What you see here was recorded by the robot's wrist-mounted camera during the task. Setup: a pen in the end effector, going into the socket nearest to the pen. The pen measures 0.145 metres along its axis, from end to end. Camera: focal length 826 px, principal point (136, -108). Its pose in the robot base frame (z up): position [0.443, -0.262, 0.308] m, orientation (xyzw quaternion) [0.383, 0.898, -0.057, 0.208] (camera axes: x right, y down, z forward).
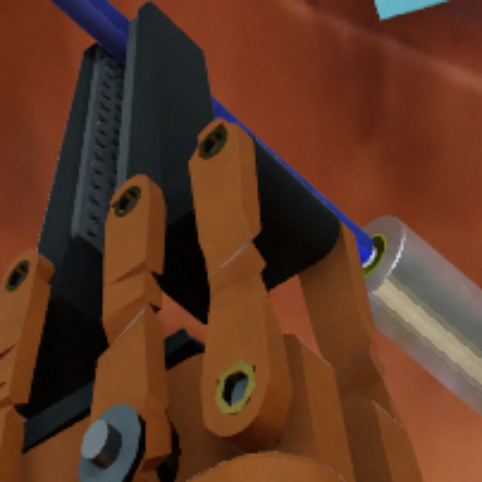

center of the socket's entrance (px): (368, 256)
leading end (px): (366, 255)
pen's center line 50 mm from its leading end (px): (249, 152)
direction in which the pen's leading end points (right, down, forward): [0.70, 0.67, 0.26]
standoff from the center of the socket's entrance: 3 mm
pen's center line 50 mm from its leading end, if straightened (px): (233, 142)
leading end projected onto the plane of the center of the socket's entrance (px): (375, 263)
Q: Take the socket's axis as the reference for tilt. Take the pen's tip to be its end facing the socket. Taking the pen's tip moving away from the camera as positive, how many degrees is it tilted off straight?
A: 13.8°
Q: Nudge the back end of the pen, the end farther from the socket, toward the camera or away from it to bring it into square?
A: Away from it
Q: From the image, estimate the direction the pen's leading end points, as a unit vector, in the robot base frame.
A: [0.13, 0.87, -0.49]
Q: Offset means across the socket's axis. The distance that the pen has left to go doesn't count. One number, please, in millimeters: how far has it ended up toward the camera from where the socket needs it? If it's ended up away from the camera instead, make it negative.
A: +6 mm
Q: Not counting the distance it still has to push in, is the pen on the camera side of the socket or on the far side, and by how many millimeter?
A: On the camera side, 6 mm.
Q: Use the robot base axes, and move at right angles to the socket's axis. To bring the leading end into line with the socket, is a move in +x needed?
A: yes
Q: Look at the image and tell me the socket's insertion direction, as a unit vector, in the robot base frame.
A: [0.00, 0.95, -0.30]
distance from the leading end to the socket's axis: 6 mm
